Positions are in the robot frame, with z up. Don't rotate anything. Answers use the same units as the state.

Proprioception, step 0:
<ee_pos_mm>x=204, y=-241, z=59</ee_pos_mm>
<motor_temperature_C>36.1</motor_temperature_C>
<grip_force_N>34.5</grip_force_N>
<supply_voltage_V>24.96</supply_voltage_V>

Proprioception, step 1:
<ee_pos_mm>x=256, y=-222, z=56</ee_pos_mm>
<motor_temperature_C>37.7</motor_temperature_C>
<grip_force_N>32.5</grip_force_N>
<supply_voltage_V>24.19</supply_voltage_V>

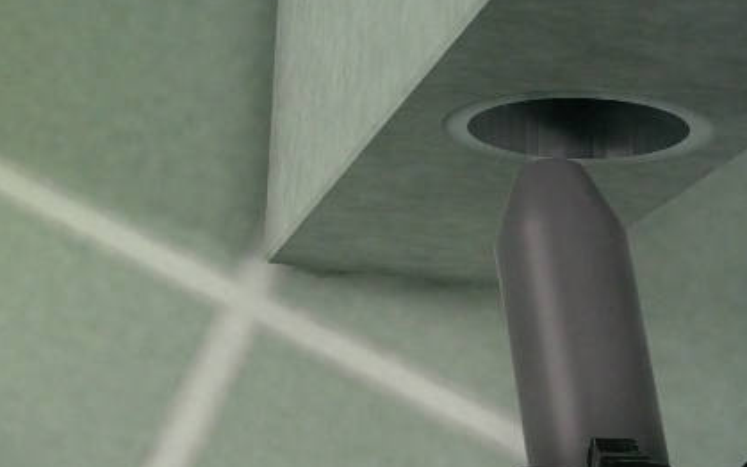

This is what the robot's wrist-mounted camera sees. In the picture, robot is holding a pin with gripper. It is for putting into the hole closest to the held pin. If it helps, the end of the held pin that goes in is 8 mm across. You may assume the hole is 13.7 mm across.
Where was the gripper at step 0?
x=204, y=-241, z=59
